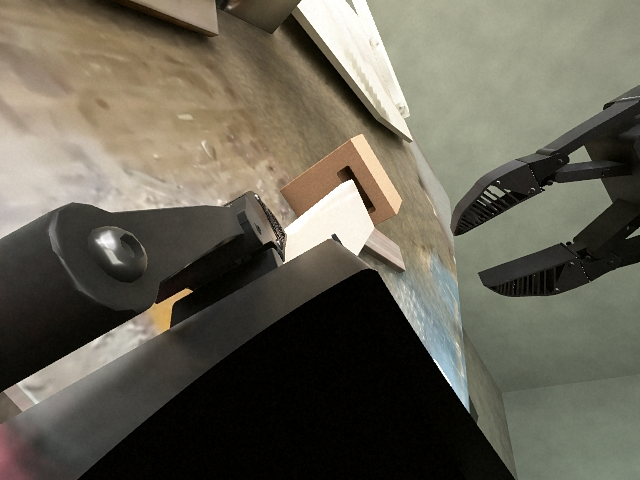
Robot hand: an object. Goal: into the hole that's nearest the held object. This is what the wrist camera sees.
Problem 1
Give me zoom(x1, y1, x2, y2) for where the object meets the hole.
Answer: zoom(310, 150, 410, 250)
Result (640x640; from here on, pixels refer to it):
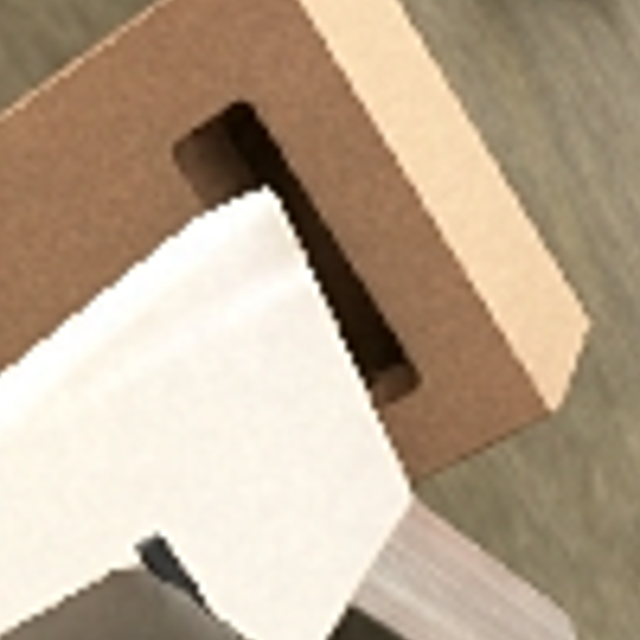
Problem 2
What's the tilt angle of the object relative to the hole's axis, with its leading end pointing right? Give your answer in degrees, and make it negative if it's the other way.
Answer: 3
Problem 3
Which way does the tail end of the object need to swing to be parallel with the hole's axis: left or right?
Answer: right
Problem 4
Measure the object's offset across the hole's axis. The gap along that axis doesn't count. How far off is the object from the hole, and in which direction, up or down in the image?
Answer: 5.7 mm down
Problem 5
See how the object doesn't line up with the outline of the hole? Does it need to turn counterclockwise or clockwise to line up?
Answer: counterclockwise
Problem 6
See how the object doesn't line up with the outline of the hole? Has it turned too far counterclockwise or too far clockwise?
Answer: clockwise
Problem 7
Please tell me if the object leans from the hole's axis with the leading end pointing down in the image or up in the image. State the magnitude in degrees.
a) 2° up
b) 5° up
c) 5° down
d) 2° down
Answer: a
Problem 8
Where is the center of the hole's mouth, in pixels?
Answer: [296, 266]
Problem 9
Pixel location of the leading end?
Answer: [306, 363]
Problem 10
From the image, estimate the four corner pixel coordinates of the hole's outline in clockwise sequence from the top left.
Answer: [165, 147], [245, 94], [426, 384], [344, 429]
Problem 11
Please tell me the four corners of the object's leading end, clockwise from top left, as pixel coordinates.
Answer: [192, 220], [272, 185], [417, 504], [337, 529]
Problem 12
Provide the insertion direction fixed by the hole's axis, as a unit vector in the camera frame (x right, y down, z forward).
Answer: [0.35, -0.41, 0.85]
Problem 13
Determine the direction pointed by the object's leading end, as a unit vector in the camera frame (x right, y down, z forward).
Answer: [0.40, -0.43, 0.81]
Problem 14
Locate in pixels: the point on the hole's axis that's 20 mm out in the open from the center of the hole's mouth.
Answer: [261, 305]
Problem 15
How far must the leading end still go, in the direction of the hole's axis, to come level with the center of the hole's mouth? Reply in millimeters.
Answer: Hard to tell at this size: probably 1 to 30 mm. A closer look would settle it.
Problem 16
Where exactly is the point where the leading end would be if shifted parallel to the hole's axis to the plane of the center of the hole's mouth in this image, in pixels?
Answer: [347, 309]
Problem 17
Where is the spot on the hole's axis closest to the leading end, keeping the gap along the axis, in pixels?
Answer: [250, 317]
